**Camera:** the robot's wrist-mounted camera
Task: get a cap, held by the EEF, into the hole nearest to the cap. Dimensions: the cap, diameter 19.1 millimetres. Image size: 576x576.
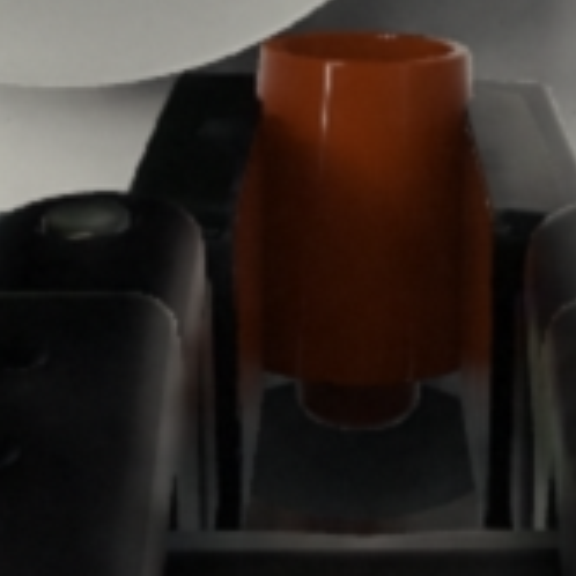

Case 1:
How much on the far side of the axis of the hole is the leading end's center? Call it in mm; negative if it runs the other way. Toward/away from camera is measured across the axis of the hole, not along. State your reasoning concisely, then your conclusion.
Leading end at (357, 414), hole at (356, 442)
Gap along the axis ≈ 1.6 mm
Pushed straight in, it lands at (357, 432)
Its miss has a component of 10.1 px away from the camera
Scale that way ≈ 6.56 px/mm
Offset = 10.1 / 6.56 = 1.5 mm
Answer: 1.5

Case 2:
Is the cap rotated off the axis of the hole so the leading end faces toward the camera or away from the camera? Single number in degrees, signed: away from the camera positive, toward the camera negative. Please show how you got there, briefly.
Leading end at (357, 414)
20 mm back along its center line: (363, 159)
If it were straight, that would be at (365, 173)
The difference has a component of 17.7 px away from the camera
At about 5.09 px/mm, that's 17.7 / 5.09 = 3.5 mm
Its rear end leans asin(3.5 / 20) = 10° that way, so its leading end points toward the camera
Answer: -10
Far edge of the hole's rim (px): (359, 375)
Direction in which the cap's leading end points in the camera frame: [-0.04, 0.97, 0.22]
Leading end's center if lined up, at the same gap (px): (357, 424)
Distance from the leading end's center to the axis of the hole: 1.5 mm
